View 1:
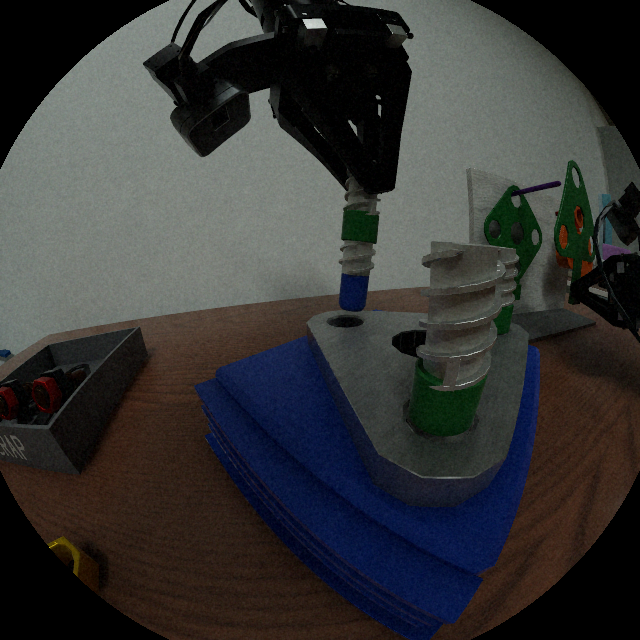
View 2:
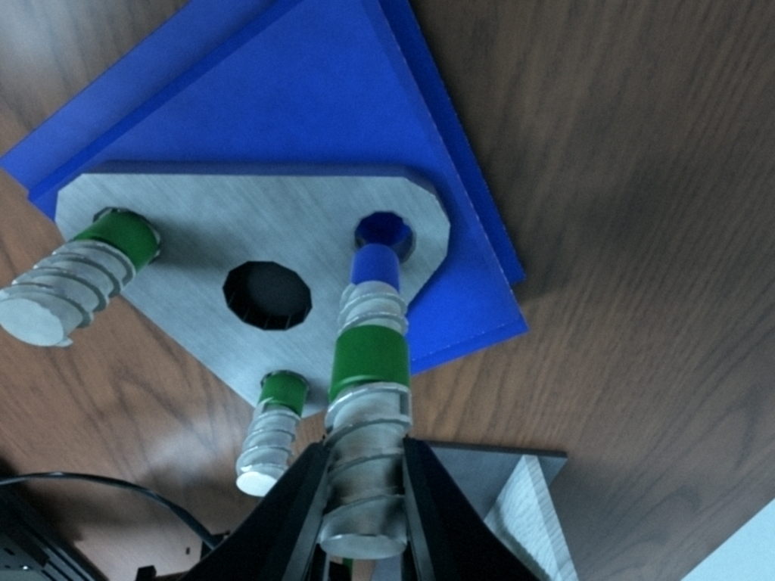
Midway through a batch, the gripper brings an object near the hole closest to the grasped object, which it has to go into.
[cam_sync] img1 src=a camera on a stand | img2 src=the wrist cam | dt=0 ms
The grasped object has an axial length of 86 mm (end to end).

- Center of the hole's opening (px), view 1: [346, 320]
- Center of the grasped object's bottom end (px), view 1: [351, 308]
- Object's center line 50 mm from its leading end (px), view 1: [360, 222]
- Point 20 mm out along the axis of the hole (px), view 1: [345, 287]
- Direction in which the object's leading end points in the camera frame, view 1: [-0.08, 0.95, 0.29]
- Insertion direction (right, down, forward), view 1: [0.05, 0.95, 0.32]
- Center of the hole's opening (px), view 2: [383, 240]
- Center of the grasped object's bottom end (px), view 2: [375, 258]
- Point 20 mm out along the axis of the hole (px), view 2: [383, 271]
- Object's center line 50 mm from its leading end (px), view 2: [370, 383]
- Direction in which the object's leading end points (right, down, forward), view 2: [0.01, -0.69, 0.73]
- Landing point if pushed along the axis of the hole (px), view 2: [376, 247]
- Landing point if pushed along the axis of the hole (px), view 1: [351, 321]
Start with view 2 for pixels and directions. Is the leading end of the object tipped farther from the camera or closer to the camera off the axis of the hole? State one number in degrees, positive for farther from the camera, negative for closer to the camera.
-8
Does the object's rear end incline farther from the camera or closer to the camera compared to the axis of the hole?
Farther
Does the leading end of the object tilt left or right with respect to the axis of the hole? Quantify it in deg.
0°
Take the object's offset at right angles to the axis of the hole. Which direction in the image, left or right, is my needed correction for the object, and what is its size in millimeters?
Right, 2 mm
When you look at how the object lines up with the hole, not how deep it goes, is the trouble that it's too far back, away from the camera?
Yes
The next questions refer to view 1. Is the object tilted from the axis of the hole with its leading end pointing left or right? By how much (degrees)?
Left, 8°
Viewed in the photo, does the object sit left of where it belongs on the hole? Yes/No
No
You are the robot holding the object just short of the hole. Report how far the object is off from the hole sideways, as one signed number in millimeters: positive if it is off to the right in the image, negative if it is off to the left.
+3 mm
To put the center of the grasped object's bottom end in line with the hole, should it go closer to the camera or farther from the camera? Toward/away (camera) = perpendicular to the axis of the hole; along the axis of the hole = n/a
Farther
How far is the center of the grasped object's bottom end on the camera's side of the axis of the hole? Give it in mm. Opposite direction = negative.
2
